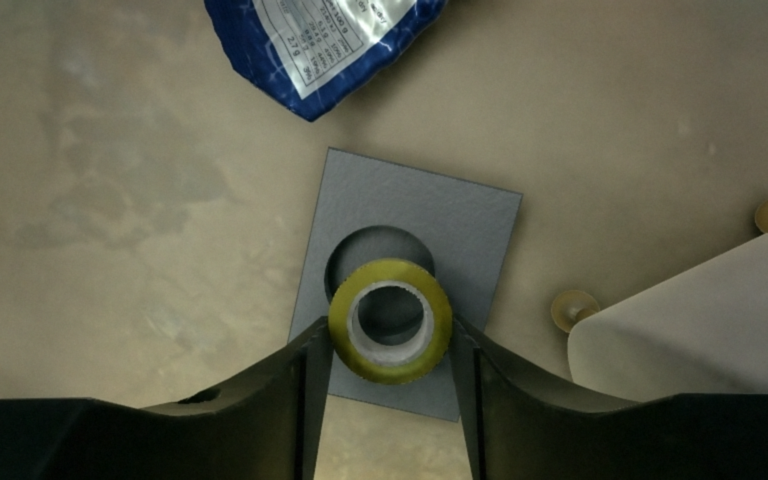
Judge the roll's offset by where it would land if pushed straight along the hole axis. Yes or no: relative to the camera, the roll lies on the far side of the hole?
Yes
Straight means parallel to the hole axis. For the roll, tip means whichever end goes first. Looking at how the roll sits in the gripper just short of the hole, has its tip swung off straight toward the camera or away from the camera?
Its tip has swung 6° away from the camera.
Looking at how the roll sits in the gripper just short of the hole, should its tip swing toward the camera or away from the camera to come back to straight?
Its tip should swing 6° toward the camera.
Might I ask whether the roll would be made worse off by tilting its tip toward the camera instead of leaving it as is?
No
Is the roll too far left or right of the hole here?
right
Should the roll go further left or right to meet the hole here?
left
